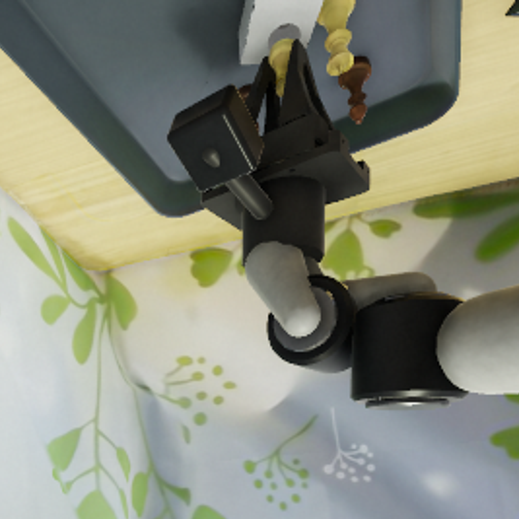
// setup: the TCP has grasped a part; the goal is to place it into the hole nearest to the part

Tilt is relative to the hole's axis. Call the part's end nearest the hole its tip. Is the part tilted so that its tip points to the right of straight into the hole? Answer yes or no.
yes
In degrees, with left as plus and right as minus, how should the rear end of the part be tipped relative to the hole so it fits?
-5°
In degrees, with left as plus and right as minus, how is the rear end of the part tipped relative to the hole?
+5°
